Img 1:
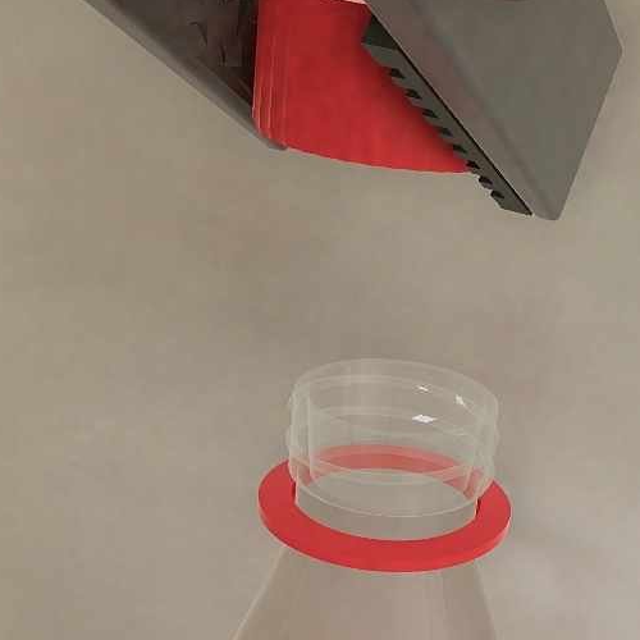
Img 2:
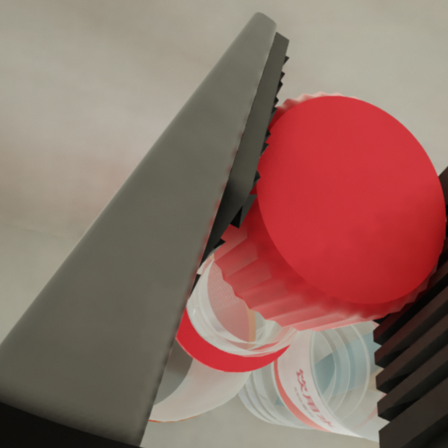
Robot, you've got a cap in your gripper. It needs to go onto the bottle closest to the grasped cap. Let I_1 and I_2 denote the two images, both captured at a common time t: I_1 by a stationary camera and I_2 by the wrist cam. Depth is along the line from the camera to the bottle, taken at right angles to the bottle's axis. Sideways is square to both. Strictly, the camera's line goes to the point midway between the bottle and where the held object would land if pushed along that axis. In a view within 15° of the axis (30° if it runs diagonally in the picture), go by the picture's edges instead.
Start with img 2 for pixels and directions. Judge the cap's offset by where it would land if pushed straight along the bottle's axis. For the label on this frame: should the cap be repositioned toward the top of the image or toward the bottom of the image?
Bottom

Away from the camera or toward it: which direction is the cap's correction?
Away from the camera.

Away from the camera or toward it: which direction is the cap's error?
Toward the camera.

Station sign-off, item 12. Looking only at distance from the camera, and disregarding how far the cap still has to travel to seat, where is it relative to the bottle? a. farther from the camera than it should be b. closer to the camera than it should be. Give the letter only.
b
